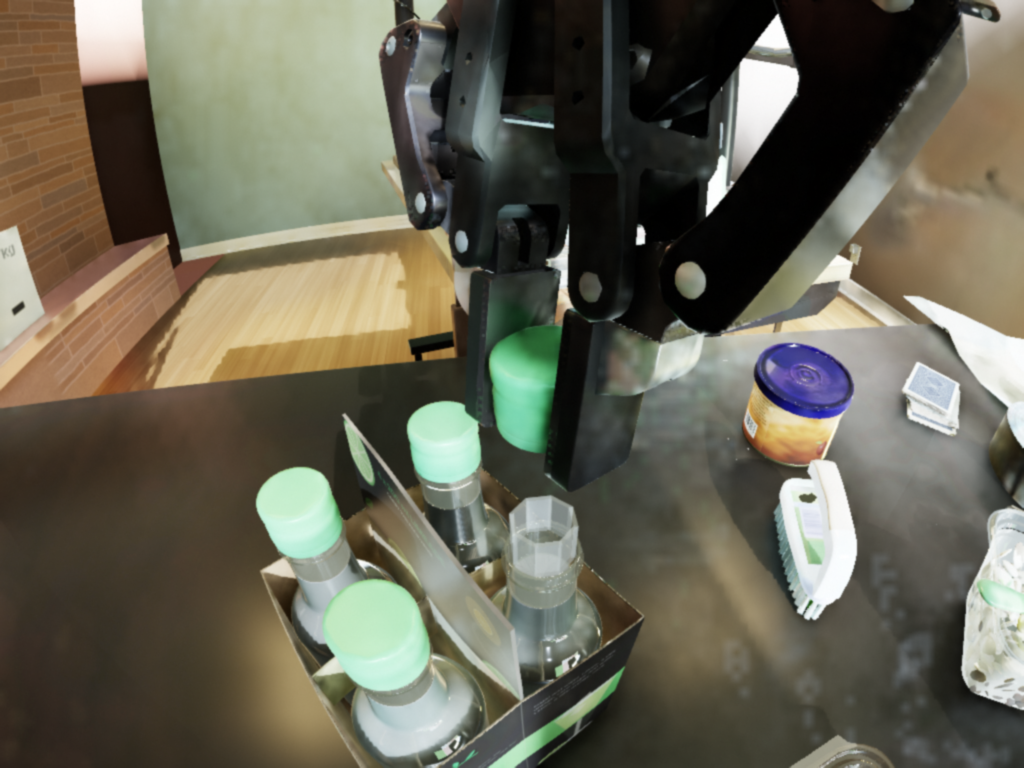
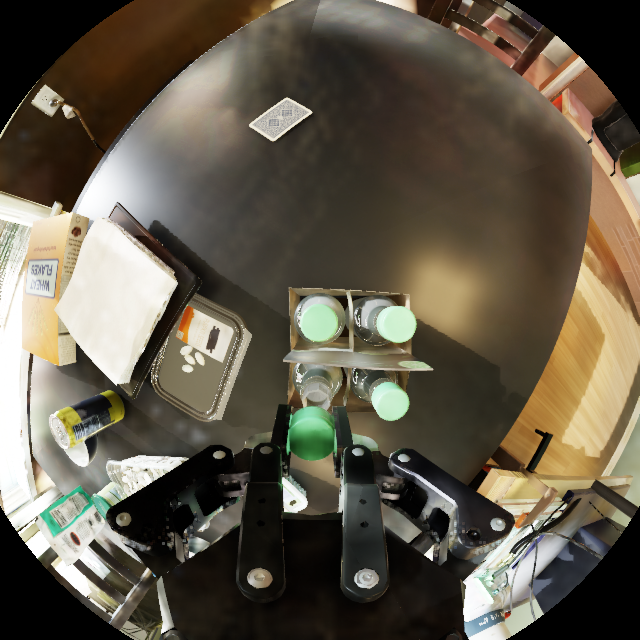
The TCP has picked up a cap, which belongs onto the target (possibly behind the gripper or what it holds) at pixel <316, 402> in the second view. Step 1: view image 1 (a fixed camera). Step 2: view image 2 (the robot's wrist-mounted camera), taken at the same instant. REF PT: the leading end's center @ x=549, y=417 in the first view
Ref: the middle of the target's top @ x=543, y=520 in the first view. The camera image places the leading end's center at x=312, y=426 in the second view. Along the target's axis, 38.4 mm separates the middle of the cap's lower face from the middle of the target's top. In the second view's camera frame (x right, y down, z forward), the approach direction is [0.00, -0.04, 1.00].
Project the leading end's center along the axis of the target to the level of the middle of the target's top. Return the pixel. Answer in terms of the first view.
x=546, y=523
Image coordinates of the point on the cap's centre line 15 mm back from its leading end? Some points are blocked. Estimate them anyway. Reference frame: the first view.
x=547, y=364
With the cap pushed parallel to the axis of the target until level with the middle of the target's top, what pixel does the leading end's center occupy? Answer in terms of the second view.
x=314, y=402
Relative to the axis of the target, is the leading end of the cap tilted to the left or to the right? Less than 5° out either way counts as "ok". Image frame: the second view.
ok
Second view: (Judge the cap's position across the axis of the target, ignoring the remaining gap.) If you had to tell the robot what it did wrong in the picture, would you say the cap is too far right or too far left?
I'd say it's too far left.
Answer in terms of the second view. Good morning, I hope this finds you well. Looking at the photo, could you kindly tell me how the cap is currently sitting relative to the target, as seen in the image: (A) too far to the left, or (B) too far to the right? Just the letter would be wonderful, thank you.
A
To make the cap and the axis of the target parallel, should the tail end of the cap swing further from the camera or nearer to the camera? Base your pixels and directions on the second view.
further
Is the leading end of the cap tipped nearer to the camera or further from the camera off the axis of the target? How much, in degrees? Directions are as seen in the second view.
further, 3°
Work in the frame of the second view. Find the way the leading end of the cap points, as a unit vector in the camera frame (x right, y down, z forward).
[-0.02, 0.01, 1.00]
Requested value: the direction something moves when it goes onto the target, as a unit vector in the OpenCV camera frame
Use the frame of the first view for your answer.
[0.03, 0.83, 0.56]
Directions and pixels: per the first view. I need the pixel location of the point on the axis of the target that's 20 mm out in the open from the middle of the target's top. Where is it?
x=544, y=470
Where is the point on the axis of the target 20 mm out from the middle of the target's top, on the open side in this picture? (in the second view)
x=315, y=413
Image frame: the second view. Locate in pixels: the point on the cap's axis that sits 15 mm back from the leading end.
x=311, y=437
